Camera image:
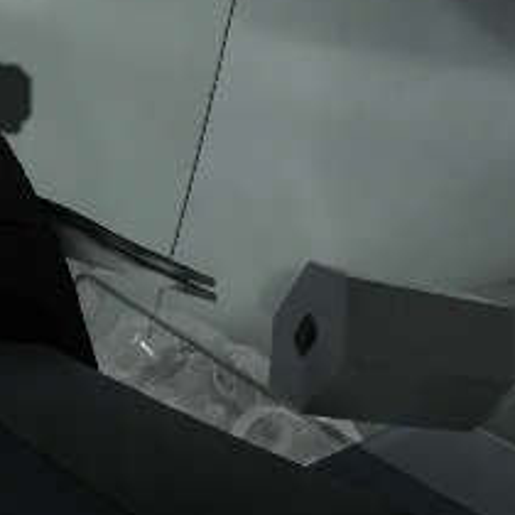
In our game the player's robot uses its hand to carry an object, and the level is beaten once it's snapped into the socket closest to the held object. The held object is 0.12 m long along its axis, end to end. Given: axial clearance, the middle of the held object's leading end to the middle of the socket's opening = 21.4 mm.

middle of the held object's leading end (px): [215, 290]
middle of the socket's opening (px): [305, 335]
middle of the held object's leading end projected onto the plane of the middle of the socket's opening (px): [302, 308]

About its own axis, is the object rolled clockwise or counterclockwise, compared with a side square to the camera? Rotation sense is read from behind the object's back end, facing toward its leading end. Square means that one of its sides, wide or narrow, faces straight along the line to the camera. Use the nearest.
clockwise

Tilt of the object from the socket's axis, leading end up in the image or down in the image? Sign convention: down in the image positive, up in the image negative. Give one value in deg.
7

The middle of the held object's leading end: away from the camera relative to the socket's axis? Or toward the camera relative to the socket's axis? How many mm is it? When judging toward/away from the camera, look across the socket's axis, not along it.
4 mm away

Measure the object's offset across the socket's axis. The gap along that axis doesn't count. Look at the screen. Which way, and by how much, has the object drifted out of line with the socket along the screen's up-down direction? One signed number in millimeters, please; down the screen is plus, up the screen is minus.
-5 mm
